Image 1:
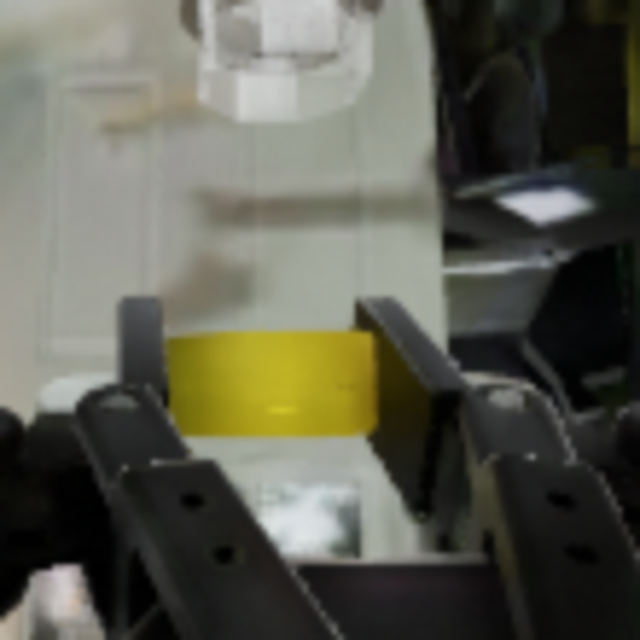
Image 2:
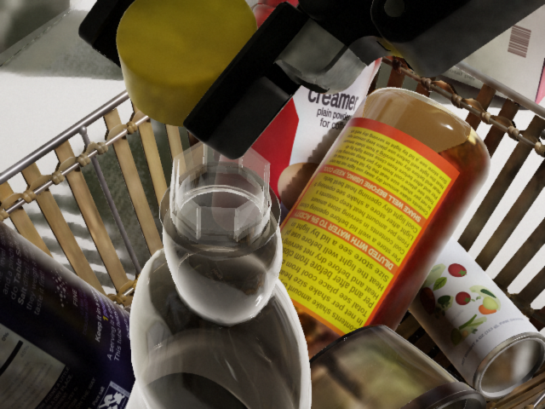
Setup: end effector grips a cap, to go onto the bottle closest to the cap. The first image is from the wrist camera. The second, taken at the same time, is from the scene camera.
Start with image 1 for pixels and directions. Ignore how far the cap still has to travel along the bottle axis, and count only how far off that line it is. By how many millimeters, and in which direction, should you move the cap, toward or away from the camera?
8 mm toward the camera

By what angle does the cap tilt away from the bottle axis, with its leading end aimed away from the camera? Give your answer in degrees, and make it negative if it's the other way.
-9

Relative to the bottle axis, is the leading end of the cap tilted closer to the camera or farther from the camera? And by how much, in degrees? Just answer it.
Closer, 9°
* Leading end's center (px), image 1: [267, 336]
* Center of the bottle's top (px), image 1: [282, 87]
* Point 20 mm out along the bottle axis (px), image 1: [284, 199]
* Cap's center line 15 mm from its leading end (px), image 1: [269, 426]
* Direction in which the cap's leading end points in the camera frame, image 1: [-0.02, -1.00, 0.07]
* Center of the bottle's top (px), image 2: [220, 174]
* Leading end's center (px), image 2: [193, 73]
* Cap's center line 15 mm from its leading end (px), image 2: [186, 32]
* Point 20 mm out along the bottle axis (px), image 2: [221, 122]
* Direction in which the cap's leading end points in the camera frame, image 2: [0.04, 0.56, 0.83]
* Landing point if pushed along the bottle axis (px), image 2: [194, 185]
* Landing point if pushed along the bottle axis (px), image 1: [263, 109]

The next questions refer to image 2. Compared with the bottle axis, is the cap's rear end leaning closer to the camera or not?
Yes

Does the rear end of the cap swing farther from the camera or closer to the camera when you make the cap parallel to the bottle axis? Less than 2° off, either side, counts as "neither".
Farther
